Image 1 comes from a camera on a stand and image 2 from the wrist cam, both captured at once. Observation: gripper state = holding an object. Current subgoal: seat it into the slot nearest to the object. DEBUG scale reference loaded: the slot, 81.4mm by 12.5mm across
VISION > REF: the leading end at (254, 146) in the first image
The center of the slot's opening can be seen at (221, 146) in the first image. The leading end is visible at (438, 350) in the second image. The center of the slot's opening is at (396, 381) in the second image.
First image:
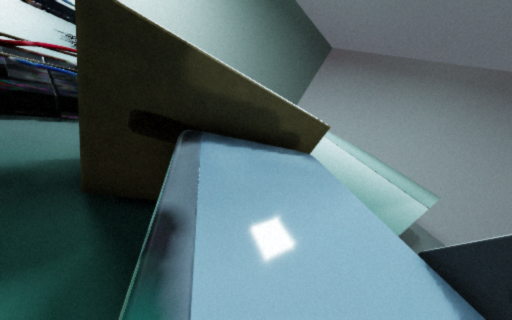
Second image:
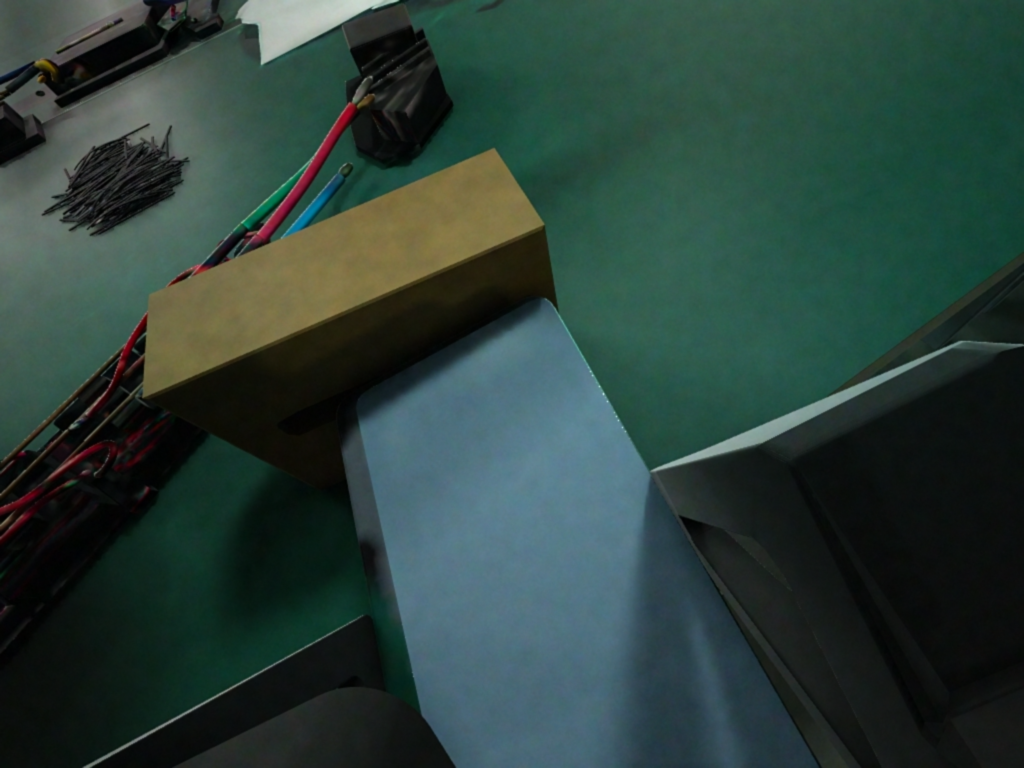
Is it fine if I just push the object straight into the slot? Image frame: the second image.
Not yet. Turn the object 8 degrees clockwise, as seen from its back end. Shift the object 16 mm left and 10 mm to the far side. Then push it straight in.
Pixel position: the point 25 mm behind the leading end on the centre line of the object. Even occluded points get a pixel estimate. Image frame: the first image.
(268, 173)
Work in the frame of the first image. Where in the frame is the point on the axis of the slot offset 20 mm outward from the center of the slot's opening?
(225, 169)
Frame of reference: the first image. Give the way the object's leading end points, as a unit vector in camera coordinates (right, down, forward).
[-0.26, -0.56, 0.79]
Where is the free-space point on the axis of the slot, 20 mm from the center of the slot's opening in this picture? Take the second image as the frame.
(411, 431)
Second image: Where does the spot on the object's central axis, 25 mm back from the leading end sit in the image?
(460, 413)
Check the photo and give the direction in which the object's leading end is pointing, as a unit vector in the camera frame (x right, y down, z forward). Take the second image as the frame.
[-0.35, -0.77, 0.53]
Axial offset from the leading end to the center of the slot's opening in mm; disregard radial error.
0 mm
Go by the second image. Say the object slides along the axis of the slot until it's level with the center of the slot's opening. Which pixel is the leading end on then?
(437, 349)
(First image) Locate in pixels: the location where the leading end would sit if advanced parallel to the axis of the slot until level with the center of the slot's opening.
(253, 146)
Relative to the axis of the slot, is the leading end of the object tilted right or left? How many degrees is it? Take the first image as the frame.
0 degrees
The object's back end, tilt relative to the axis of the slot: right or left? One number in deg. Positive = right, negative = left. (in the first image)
0
